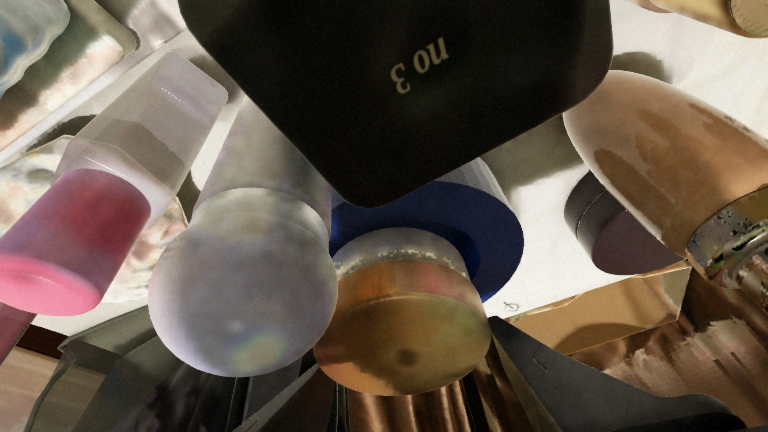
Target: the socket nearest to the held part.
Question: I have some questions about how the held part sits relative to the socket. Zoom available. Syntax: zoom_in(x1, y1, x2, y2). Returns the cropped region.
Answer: zoom_in(140, 72, 500, 432)
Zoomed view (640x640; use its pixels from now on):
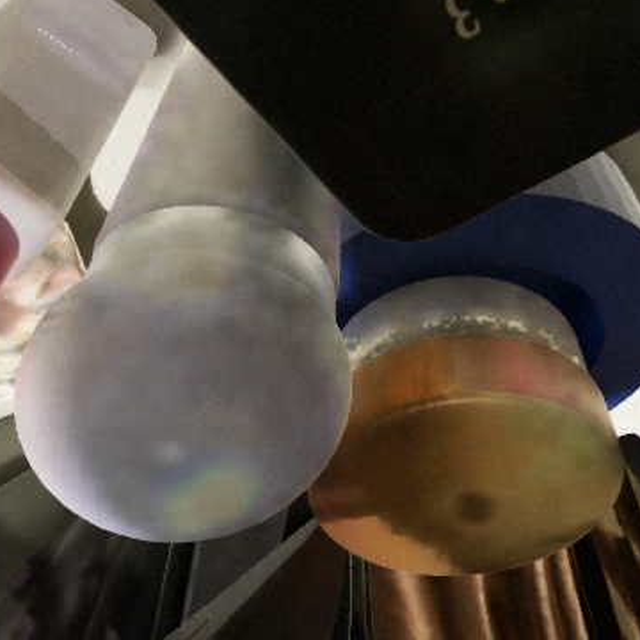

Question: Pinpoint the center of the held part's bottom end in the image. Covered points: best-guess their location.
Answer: (454, 371)

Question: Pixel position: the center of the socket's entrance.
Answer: (481, 356)

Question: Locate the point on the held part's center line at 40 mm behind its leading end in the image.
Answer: (468, 505)

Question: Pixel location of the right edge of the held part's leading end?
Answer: (578, 353)

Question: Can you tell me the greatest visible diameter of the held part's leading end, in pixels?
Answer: 250 px

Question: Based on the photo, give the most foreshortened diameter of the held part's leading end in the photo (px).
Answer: 174 px

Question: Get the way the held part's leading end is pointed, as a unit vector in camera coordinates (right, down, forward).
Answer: [-0.05, -0.59, 0.81]

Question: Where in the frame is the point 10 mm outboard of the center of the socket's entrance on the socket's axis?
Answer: (486, 385)

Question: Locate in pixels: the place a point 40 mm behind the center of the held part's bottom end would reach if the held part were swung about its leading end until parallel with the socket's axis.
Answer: (475, 515)

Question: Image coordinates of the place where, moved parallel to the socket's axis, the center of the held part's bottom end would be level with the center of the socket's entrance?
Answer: (451, 351)

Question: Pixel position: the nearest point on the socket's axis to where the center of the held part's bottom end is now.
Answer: (484, 375)

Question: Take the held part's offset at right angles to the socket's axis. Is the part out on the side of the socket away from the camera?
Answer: No

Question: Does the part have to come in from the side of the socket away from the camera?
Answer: No

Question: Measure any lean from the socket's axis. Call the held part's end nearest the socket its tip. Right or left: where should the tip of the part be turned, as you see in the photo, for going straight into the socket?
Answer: left

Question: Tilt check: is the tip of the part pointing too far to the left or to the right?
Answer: right

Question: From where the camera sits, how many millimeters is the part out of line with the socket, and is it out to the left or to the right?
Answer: 8.0 mm, to the left

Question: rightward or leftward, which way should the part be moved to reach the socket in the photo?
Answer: rightward

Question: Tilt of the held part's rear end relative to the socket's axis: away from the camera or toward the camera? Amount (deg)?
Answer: Toward, 7 degrees

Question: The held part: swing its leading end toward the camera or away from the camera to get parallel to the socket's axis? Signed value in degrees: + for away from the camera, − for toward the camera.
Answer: -7
